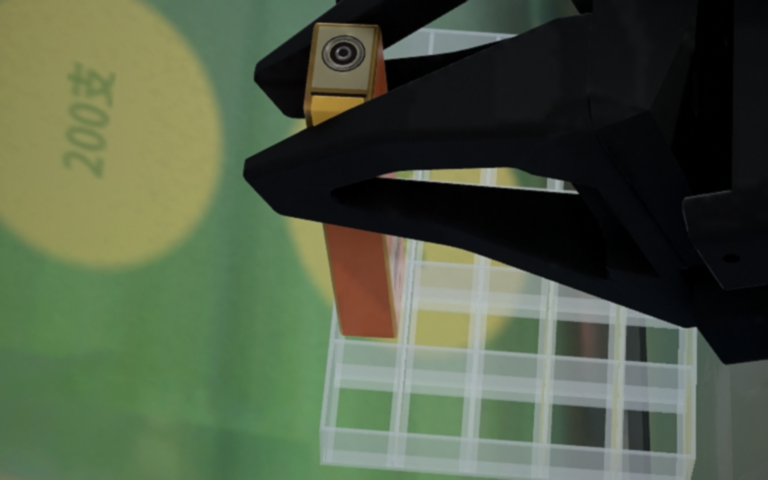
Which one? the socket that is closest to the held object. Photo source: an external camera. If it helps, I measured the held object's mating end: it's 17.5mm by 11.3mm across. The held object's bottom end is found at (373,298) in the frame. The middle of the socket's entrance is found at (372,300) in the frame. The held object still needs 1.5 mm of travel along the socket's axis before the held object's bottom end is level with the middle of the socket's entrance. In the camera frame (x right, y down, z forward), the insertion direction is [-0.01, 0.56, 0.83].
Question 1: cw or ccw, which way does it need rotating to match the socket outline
ccw

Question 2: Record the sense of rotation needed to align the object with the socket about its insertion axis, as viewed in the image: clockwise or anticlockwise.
anticlockwise

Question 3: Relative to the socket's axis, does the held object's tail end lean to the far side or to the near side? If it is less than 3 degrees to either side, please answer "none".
Near side

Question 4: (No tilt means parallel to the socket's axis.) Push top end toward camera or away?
away

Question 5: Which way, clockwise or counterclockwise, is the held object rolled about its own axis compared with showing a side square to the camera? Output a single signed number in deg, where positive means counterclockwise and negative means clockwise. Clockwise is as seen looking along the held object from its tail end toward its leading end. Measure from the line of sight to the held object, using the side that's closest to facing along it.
-12

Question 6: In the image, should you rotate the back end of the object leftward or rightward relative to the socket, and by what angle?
Rightward, 4°

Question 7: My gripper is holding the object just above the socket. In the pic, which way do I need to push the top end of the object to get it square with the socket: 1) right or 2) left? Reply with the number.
1

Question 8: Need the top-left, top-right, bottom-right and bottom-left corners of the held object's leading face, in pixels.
(348,257), (405,260), (398,340), (339,337)

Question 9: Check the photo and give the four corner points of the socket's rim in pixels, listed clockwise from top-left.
(342,259), (408,263), (403,342), (335,338)

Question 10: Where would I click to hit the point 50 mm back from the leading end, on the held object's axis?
(355,163)

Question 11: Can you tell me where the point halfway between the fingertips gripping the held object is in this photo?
(263,139)

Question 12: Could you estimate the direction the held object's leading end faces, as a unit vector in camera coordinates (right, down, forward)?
[0.06, 0.49, 0.87]
